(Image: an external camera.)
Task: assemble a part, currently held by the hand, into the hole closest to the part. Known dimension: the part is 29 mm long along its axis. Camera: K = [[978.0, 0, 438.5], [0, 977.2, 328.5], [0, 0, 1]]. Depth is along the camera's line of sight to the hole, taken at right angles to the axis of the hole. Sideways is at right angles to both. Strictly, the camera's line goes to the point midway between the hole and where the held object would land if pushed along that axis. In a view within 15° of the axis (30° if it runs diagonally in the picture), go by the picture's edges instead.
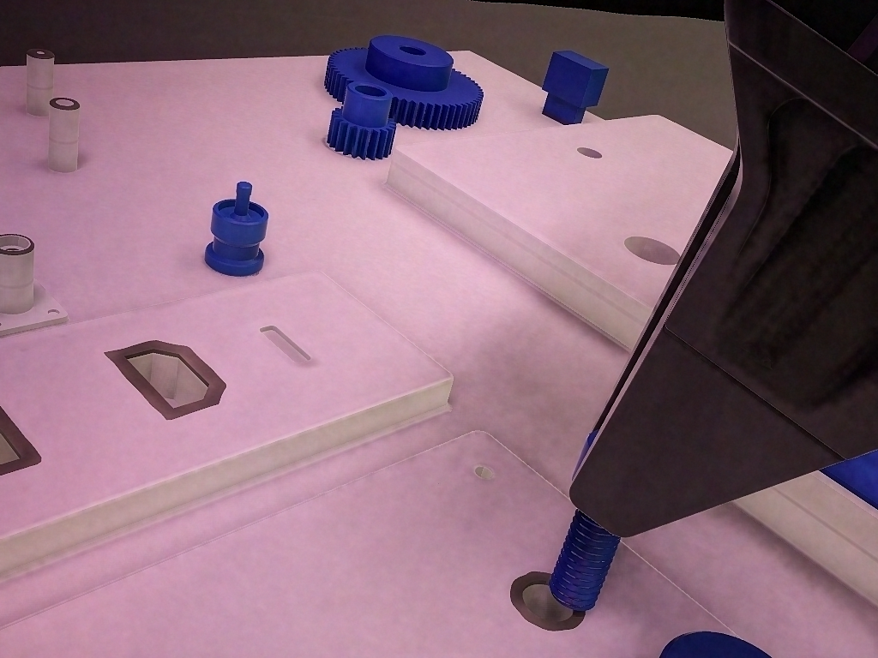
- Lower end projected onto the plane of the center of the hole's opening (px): [570, 597]

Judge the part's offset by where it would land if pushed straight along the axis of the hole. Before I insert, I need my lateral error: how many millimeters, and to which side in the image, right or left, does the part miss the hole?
3.1 mm, right
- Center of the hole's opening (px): [548, 600]

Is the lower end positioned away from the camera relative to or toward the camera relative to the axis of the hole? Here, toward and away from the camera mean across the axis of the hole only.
Away

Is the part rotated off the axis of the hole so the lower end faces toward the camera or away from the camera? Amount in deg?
6° toward

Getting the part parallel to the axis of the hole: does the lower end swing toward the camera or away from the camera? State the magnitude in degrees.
6° away
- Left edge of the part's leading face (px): [547, 583]
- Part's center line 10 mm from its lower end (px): [590, 546]
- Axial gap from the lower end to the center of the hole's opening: 0.8 mm
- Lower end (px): [571, 594]
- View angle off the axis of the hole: 47°
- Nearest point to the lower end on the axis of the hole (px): [549, 597]
